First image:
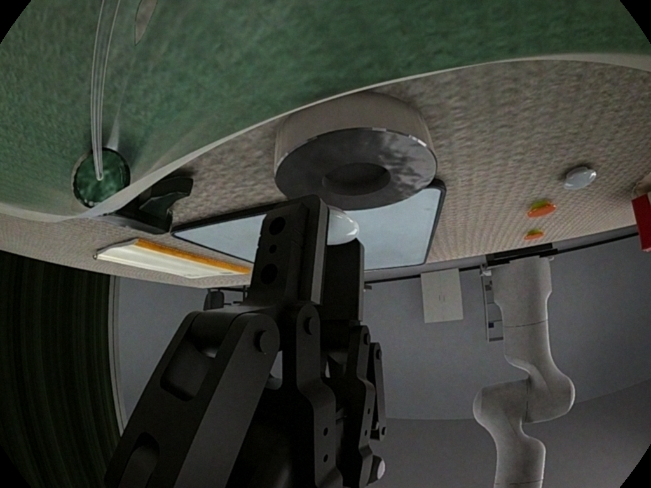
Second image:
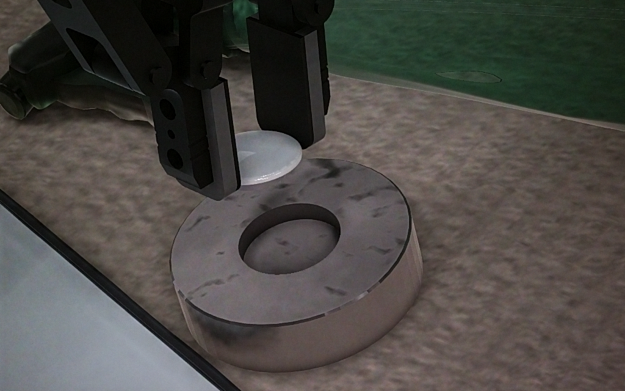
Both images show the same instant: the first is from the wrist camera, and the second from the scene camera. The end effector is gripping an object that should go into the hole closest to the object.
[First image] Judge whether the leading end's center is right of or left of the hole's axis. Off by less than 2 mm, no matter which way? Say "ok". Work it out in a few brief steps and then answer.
Leading end at (325, 216), hole at (356, 180)
Gap along the axis ≈ 15.3 mm
Pushed straight in, it lands at (323, 184)
Its miss has a component of 33.3 px left
Scale that way ≈ 2.27 px/mm
Offset = 33.3 / 2.27 = 14.7 mm
=> left
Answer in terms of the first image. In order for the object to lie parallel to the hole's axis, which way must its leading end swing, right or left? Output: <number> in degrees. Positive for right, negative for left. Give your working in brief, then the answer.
Leading end at (325, 216)
10 mm back along its center line: (322, 237)
If it were straight, that would be at (325, 239)
The difference has a component of 3.5 px left
At about 2.43 px/mm, that's 3.5 / 2.43 = 1.4 mm
Its rear end leans asin(1.4 / 10) = 8° that way, so its leading end points right
=> -8
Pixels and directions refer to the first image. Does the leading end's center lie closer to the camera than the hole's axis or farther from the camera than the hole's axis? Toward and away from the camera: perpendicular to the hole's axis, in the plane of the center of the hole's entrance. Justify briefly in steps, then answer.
The first image: leading end at (325, 216), hole at (356, 180)
The second image: leading end at (253, 174), hole at (289, 238)
Let g be the gap along the axis, d the offset away from the first image's camera, and s the offset to the right in the first image
s ≈ -14.7 mm
In the first image it looks 13.6 mm out along the axis: 0.88 g + 0.47 d + 0.03 s = 13.6
In the second image it looks -4.7 mm across the axis (right is positive): -0.98 d + 0.22 s = -4.7
Solving: g = 15.2 mm, d = 1.5 mm
=> farther
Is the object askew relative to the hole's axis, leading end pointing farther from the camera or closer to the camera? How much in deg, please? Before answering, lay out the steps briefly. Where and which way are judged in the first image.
If it were straight, the object would be seen about 69° from end-on
It's seen about 61° from end-on
Its rear end leans 69 - 61 = 8° closer to the camera, so its leading end points farther from the camera
=> farther, 8°
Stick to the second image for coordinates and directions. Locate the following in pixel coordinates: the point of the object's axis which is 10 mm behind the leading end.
(249, 143)
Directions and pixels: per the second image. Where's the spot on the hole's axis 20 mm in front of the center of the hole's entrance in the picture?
(274, 186)
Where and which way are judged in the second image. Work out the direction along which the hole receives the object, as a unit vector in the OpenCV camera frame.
[0.21, 0.74, 0.63]
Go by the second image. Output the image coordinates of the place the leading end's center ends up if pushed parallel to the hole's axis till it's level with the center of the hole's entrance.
(265, 213)
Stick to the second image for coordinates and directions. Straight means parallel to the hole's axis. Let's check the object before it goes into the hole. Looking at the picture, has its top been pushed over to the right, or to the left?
Right
